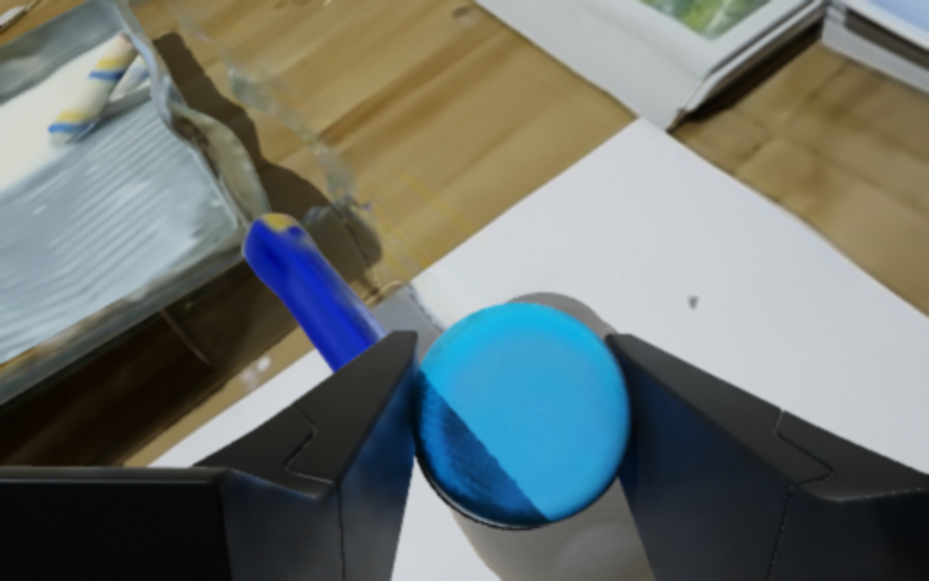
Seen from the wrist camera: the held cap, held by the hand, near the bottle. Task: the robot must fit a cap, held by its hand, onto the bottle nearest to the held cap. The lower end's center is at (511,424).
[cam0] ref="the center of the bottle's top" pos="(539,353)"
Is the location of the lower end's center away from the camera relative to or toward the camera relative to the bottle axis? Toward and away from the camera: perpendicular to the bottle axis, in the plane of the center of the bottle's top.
toward

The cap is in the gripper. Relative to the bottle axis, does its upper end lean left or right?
right

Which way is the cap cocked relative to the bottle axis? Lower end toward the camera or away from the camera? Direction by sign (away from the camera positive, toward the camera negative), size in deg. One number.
16

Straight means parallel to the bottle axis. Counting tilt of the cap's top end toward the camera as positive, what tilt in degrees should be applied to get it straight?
-16°

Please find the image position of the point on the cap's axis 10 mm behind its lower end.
(519,414)

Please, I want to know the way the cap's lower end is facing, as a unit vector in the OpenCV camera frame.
[-0.05, 0.33, 0.94]

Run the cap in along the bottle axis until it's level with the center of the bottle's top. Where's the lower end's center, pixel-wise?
(518,441)

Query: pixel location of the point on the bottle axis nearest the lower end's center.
(534,332)

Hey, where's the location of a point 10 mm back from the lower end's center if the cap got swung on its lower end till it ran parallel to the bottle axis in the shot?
(501,400)

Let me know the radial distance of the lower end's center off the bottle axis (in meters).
0.017
